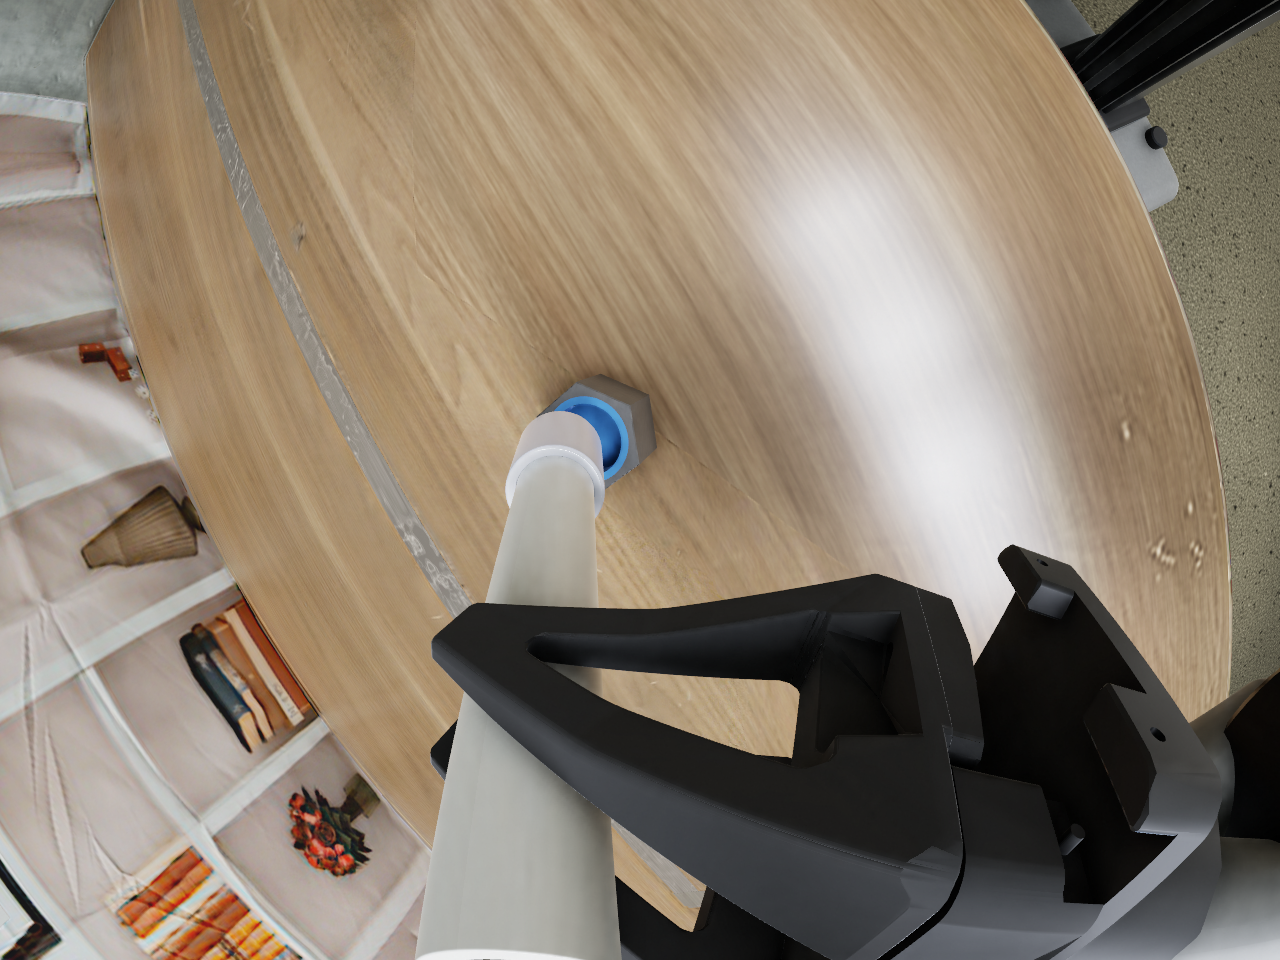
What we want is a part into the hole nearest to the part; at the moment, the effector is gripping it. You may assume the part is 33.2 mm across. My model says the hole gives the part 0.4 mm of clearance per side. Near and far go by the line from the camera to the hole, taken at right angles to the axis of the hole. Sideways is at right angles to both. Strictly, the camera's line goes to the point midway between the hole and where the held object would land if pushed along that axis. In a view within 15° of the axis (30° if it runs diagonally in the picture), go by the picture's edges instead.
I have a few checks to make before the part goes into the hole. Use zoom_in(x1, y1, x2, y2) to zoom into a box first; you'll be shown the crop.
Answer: zoom_in(250, 230, 770, 750)
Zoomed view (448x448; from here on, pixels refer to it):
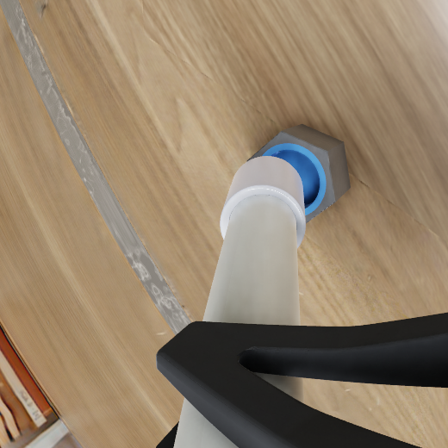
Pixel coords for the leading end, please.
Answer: (267,189)
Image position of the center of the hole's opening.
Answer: (289,181)
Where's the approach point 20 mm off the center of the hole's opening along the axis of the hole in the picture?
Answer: (274,190)
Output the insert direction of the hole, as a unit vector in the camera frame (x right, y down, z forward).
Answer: [0.28, -0.29, 0.92]
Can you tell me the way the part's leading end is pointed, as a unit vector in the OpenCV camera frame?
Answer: [-0.09, -0.39, 0.92]
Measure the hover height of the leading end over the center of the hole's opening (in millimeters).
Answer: 36.2
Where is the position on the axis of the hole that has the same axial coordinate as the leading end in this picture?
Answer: (261,198)
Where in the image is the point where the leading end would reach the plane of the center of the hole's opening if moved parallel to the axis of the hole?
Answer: (294,173)
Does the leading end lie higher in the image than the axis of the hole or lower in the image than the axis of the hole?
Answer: Higher
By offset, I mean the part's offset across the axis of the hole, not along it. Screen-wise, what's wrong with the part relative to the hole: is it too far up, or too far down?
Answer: It's too far up on the screen.
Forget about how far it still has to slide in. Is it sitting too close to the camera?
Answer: Yes
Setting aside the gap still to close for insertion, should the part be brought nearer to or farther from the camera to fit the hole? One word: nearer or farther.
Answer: farther
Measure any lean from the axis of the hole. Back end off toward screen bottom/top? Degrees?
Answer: Toward screen bottom, 15.7°
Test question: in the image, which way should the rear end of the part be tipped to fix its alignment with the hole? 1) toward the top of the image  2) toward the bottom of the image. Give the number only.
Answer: 1
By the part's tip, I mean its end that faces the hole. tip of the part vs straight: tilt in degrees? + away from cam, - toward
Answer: +15.4°
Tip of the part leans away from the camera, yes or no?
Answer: Yes
